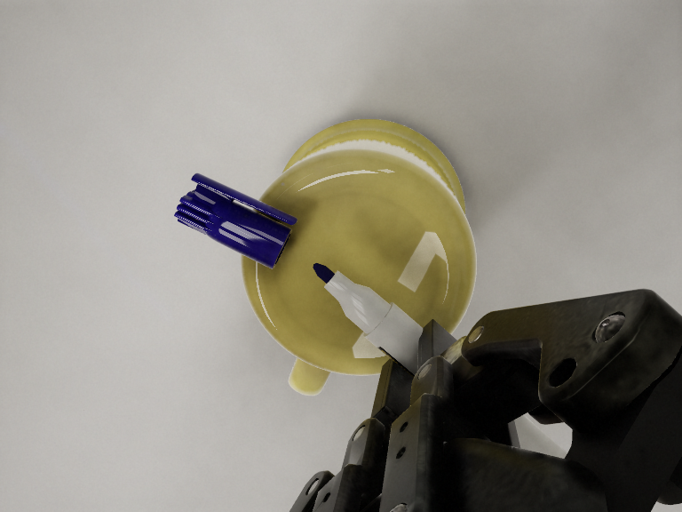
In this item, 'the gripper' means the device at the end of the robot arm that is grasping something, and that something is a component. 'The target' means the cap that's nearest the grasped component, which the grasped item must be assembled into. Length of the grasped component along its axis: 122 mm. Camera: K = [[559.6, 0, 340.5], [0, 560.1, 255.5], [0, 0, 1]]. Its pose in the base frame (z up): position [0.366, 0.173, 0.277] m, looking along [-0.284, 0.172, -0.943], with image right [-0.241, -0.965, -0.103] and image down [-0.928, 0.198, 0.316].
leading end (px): (313, 264)
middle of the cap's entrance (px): (282, 249)
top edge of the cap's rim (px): (290, 232)
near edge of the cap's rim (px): (281, 248)
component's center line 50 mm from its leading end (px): (426, 360)
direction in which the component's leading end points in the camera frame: [-0.76, -0.65, -0.06]
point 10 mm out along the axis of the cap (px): (308, 261)
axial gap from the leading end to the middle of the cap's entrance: 0.012 m
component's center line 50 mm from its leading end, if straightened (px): (447, 328)
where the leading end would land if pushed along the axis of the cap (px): (281, 248)

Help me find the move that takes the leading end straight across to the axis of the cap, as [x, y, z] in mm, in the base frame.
[-2.6, 2.3, -8.9]

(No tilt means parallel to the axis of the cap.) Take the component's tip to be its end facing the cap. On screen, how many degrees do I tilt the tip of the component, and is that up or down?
15°, down

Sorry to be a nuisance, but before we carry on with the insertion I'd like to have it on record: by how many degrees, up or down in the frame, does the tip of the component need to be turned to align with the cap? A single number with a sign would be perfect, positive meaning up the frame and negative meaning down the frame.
-15°

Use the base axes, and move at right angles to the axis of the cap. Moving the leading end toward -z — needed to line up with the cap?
yes

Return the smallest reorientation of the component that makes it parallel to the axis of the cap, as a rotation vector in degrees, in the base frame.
[3, -3, 14]
